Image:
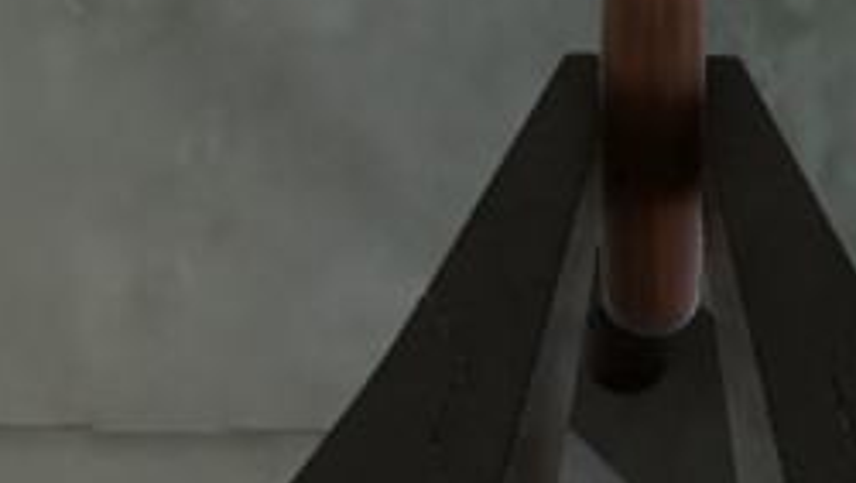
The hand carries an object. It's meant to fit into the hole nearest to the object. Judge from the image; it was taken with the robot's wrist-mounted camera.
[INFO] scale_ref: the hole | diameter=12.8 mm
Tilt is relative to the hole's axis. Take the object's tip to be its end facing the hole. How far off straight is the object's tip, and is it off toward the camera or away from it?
3°, toward the camera
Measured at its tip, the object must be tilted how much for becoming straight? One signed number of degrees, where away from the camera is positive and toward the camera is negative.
+3°
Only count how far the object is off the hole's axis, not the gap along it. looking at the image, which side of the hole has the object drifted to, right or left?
right
